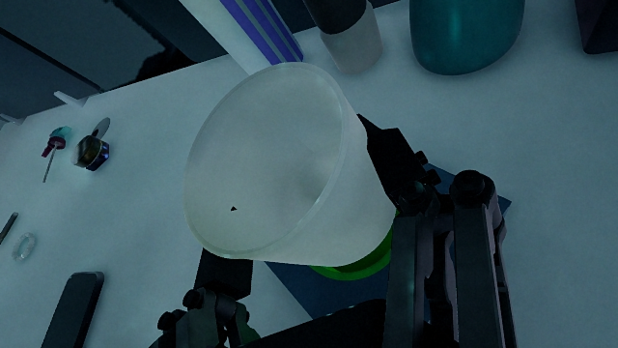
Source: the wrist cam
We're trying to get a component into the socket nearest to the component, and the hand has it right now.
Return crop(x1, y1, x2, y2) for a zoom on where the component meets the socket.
crop(160, 20, 480, 340)
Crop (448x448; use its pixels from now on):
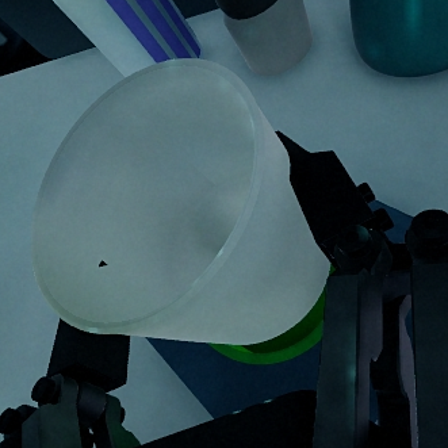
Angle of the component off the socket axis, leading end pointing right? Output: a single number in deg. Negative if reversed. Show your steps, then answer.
Leading end at (245, 253)
50 mm back along its center line: (181, 214)
If it were straight, that would be at (187, 208)
The difference has a component of 5.7 px left
At about 2.65 px/mm, that's 5.7 / 2.65 = 2.2 mm
Its tail end leans asin(2.2 / 50) = 3° that way, so its leading end points right
So: 3
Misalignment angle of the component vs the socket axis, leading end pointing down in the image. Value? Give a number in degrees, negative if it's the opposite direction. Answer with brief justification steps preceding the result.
Leading end at (245, 253)
50 mm back along its center line: (181, 214)
If it were straight, that would be at (187, 208)
The difference has a component of 5.0 px down in the image
At about 2.69 px/mm, that's 5.0 / 2.69 = 1.9 mm
Its tail end leans asin(1.9 / 50) = 2° that way, so its leading end points up in the image
So: -2
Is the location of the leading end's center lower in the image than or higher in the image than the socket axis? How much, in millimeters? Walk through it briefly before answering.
Leading end at (245, 253), socket at (258, 271)
Gap along the axis ≈ 31.2 mm
Pushed straight in, it lands at (269, 272)
Its miss has a component of 2.9 px down in the image
Scale that way ≈ 1.9 px/mm
Offset = 2.9 / 1.9 = 1.5 mm
So: lower, 1.5 mm
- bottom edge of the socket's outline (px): (263, 353)
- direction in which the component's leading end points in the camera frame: [0.51, 0.35, 0.79]
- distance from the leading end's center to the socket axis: 6.3 mm
